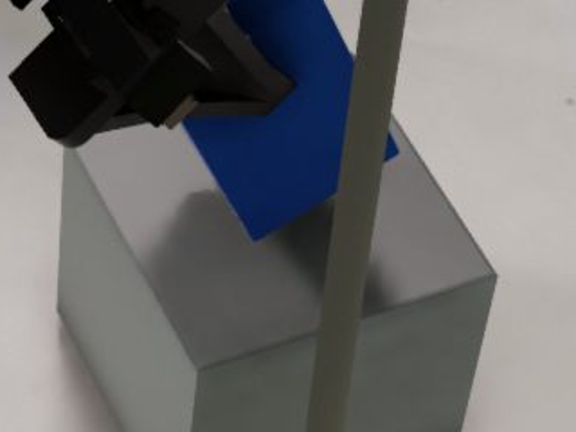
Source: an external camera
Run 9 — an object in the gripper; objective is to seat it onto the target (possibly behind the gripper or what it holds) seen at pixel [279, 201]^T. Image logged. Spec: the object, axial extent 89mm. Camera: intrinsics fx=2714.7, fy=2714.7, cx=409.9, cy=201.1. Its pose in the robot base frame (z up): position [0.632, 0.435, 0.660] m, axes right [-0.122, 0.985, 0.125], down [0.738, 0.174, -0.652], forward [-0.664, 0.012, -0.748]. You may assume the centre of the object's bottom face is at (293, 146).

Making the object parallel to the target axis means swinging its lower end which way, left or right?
left
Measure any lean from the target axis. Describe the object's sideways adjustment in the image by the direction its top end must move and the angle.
Right, 23.8°
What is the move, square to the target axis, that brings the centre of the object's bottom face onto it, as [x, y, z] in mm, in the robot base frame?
[-0.3, -1.7, 0.0]
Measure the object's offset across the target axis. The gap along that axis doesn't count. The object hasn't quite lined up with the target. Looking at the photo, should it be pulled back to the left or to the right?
It should be pulled back to the left.
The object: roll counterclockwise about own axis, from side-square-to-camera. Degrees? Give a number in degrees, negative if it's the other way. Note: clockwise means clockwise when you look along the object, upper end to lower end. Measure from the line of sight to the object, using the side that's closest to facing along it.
3.6
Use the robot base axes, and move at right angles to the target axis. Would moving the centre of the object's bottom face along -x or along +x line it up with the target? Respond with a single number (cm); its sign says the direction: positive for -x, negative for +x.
0.03
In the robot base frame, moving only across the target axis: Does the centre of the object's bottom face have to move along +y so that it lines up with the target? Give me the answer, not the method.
no
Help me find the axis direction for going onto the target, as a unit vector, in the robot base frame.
[0.00, 0.00, -1.00]
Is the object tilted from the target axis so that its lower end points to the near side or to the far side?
far side
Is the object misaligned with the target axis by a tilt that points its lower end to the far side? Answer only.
yes
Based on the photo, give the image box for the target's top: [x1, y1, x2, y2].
[62, 48, 500, 372]
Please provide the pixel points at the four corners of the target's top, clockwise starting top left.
(62, 130), (352, 48), (500, 274), (197, 372)
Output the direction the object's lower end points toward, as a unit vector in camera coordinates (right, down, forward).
[0.29, 0.57, 0.76]
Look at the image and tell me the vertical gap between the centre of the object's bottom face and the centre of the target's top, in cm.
2.35
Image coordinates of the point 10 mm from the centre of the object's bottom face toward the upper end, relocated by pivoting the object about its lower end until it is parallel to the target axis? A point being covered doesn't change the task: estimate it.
(296, 121)
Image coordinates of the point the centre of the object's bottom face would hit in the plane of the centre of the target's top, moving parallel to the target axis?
(285, 203)
